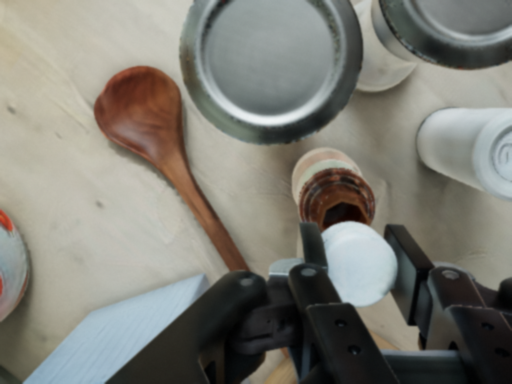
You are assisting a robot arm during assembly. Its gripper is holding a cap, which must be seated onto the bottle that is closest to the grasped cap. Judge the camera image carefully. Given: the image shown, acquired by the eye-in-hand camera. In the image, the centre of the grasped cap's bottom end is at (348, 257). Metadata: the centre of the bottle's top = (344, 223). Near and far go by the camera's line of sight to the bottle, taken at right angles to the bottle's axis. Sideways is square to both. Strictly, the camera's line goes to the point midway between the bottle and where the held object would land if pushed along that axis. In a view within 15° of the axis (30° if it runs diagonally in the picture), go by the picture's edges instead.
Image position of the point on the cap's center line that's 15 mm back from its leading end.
(356, 268)

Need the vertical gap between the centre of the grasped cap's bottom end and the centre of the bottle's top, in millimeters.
35.9

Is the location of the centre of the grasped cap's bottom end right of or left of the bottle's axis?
left

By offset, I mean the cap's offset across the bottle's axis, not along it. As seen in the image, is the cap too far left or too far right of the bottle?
Too far left

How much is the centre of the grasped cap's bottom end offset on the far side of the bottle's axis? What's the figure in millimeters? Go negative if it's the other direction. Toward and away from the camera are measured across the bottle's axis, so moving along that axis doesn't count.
3.3

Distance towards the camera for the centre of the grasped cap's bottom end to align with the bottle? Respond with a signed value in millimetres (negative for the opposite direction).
3.3

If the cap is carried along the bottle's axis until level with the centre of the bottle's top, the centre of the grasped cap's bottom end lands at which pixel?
(338, 232)

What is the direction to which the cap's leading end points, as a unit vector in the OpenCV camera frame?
[0.01, -0.12, 0.99]

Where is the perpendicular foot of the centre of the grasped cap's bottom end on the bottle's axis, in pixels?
(354, 246)

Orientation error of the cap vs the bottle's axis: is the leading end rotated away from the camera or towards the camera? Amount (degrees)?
2° away

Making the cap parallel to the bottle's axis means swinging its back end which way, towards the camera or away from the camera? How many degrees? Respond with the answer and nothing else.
2° away

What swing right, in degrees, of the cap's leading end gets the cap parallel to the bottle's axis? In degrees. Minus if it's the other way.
5

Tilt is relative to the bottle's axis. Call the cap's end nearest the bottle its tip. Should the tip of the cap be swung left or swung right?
It should be swung right.

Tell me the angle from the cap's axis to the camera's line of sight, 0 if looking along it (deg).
19

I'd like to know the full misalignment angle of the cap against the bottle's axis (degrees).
6
